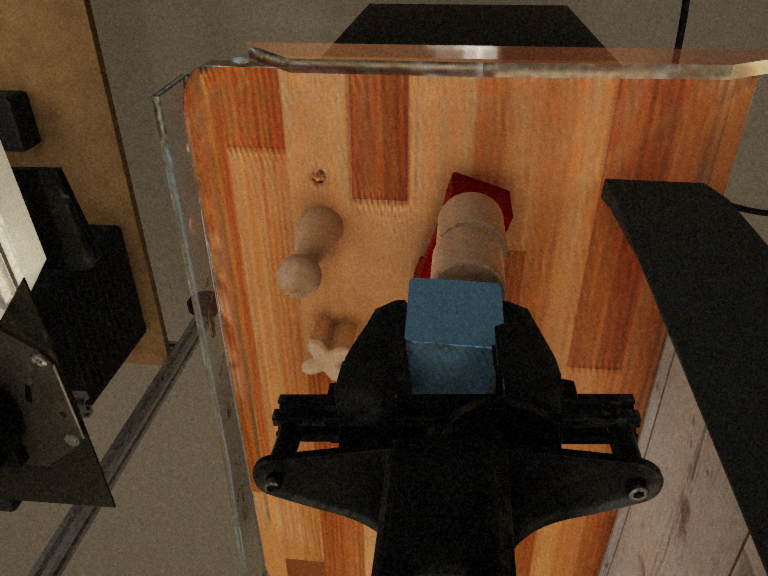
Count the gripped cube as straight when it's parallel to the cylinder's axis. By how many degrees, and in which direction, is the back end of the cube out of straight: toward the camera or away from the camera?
11°, away from the camera
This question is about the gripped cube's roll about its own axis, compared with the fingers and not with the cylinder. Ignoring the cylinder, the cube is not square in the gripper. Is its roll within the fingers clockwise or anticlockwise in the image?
Clockwise
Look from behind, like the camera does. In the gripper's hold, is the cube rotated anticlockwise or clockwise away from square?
It's rotated clockwise by 7 degrees.
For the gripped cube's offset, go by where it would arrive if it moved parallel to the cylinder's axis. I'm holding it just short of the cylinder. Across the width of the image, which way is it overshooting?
To the left.
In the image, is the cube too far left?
Yes
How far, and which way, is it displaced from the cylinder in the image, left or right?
5.6 mm left
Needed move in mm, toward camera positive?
-4.6 mm
